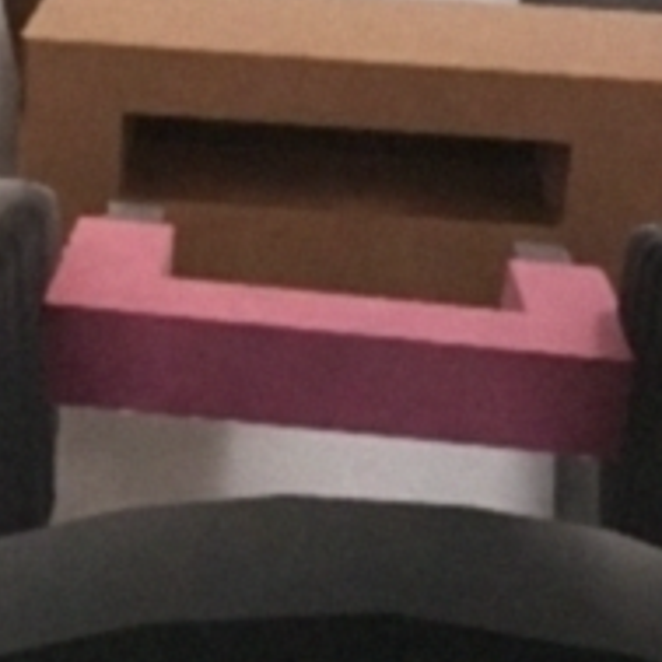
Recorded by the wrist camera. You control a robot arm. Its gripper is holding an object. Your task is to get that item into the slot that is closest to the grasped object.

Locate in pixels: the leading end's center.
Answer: (333, 235)
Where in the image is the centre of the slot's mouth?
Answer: (344, 170)
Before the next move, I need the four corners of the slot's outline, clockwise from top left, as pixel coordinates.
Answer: (122, 112), (572, 142), (562, 227), (118, 197)
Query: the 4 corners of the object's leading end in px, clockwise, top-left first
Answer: (123, 198), (547, 241), (542, 272), (121, 230)
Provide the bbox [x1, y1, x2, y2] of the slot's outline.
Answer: [118, 112, 572, 227]
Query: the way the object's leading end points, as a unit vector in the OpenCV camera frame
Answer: [0.02, -0.30, 0.95]
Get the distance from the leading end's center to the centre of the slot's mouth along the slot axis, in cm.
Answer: 1.66
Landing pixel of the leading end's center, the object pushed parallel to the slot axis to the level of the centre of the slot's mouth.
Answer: (329, 187)
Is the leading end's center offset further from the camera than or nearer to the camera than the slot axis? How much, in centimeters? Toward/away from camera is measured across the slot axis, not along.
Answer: 0.15 cm further
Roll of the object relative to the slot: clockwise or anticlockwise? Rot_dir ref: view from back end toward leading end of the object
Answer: clockwise
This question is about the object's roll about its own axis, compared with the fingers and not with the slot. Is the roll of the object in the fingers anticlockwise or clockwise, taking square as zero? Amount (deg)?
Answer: 3° clockwise
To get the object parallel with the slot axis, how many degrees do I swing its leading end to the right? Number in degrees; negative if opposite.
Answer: -1
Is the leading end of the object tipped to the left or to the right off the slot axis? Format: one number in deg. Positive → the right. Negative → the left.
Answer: 1
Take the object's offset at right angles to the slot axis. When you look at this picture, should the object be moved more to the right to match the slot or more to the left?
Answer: right
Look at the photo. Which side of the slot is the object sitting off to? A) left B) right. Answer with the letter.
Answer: A
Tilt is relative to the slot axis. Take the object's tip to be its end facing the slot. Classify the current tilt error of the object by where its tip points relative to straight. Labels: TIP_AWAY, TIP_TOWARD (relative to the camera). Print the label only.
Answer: TIP_AWAY
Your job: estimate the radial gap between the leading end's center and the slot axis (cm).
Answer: 0.23
